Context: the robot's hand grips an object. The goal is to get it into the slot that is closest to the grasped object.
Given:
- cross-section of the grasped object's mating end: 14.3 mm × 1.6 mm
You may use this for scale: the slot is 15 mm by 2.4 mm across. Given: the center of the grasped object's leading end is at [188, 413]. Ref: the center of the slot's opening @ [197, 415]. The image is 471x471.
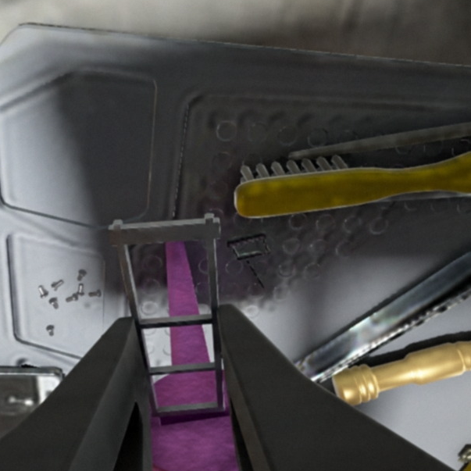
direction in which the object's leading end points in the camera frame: [0.11, 0.83, 0.55]

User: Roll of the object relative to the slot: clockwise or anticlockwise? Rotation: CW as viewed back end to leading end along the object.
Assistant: clockwise

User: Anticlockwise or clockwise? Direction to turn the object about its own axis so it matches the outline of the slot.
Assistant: anticlockwise
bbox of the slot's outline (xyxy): [158, 405, 237, 425]
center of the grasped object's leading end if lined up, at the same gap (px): [197, 411]
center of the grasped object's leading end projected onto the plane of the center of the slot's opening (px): [189, 417]

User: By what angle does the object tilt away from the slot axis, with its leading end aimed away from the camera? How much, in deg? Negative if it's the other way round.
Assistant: 0

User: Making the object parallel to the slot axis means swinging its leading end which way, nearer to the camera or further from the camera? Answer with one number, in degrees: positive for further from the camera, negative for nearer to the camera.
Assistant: 0
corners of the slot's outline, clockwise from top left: [158, 416], [235, 405], [237, 414], [159, 425]

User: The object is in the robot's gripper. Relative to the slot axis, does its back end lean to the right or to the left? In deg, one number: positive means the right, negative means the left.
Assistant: 1
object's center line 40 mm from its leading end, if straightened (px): [158, 234]
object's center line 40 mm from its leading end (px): [162, 232]

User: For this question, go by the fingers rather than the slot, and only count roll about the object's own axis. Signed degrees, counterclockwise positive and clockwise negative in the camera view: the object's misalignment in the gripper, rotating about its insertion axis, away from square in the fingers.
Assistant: -5°

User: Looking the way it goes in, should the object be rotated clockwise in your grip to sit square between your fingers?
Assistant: No
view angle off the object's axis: 42 degrees
